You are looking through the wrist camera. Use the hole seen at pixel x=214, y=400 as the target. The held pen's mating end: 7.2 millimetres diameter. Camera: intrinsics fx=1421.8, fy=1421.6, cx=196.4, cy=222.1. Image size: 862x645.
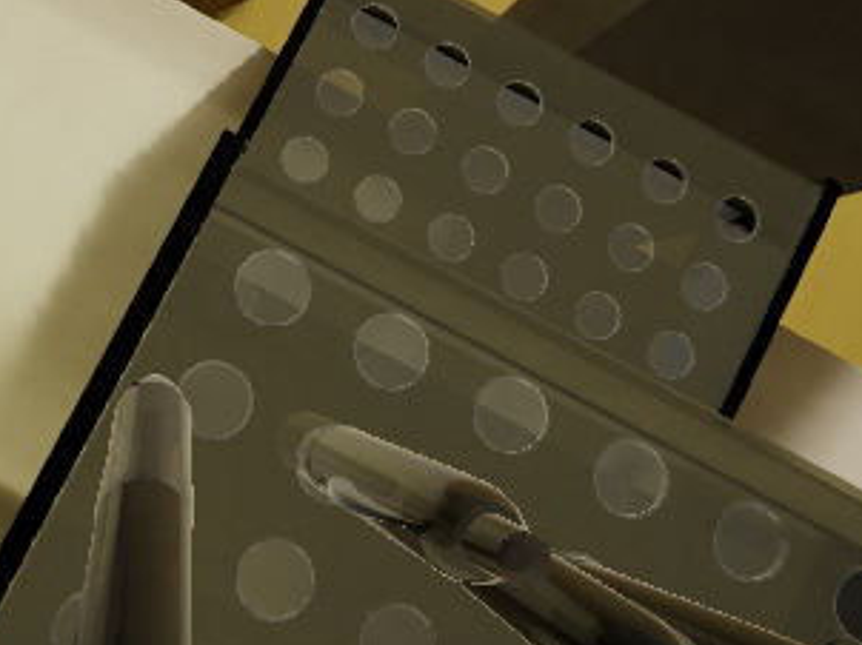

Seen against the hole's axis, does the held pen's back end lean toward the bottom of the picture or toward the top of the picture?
Down

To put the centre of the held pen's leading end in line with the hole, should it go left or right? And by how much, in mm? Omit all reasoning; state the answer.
Right, 9 mm

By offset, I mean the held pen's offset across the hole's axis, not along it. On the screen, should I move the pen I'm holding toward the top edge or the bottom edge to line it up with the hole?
bottom

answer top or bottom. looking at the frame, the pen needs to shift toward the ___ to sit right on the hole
bottom

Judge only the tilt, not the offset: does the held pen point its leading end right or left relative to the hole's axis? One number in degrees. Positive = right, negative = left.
2

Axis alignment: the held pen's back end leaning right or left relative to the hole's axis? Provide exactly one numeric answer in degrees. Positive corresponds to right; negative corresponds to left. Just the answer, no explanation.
-2
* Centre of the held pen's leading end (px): [155, 384]
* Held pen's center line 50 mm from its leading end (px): [144, 507]

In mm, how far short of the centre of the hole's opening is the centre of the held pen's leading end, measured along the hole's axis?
Can't tell exactly when looking along the axis: about 0 to 21 mm. A side view would settle it.
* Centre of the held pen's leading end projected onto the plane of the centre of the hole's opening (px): [155, 384]
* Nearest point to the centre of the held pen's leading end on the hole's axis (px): [216, 400]
